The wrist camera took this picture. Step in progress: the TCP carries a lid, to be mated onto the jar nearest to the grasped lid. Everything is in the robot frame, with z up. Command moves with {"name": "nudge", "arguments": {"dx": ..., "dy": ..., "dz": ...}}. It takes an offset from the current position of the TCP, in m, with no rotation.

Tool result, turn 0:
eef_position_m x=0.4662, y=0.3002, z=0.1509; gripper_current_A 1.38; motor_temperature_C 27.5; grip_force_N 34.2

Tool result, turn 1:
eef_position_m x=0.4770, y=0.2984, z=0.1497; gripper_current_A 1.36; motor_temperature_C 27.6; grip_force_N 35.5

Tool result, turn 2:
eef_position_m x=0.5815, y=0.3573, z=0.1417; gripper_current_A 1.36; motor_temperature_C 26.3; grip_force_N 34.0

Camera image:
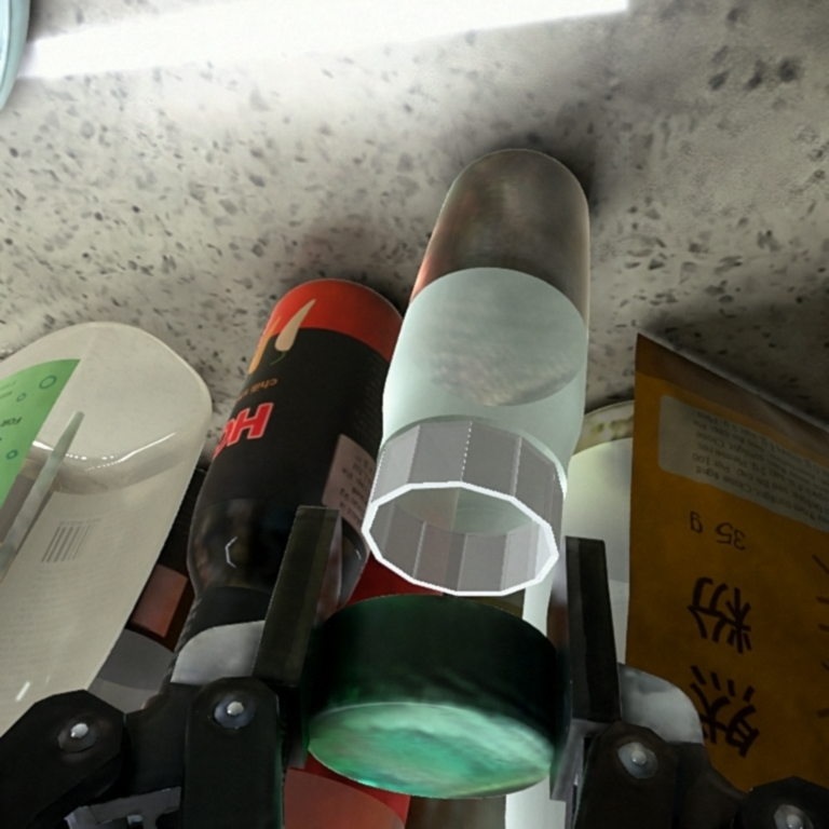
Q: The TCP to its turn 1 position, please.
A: {"name": "nudge", "arguments": {"dx": -0.1045, "dy": -0.0589, "dz": 0.0080}}
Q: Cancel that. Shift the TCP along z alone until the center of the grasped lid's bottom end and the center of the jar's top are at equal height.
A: {"name": "nudge", "arguments": {"dx": 0.0000, "dy": 0.0000, "dz": -0.0202}}
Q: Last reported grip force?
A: 34.0 N
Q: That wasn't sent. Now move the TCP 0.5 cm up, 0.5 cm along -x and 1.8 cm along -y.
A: {"name": "nudge", "arguments": {"dx": -0.0050, "dy": -0.0180, "dz": 0.0050}}
